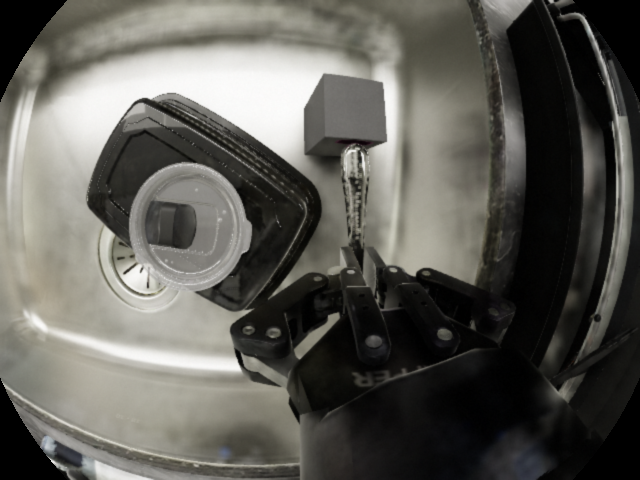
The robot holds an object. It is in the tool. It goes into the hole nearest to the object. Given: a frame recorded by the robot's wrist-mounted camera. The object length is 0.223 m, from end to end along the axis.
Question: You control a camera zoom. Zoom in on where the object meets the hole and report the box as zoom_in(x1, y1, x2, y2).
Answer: zoom_in(280, 110, 410, 240)
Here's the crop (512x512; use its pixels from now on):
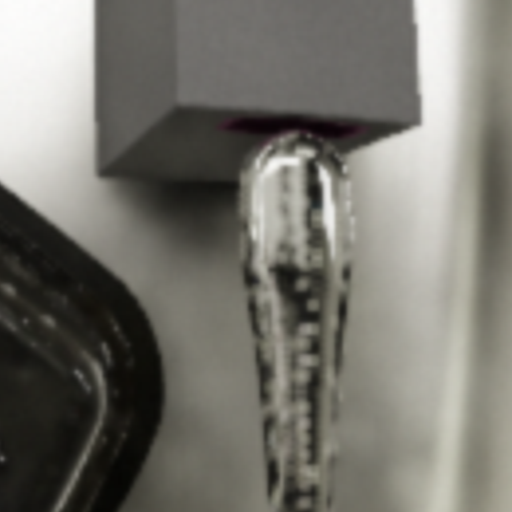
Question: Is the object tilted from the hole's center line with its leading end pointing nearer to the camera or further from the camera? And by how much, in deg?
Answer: 0°
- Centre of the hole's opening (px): (293, 128)
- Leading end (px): (293, 132)
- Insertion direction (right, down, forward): [-0.02, -0.98, -0.19]
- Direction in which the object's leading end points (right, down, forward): [-0.03, -0.98, -0.20]
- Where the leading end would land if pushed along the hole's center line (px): (293, 123)
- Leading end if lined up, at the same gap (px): (294, 137)
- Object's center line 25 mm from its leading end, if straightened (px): (297, 270)
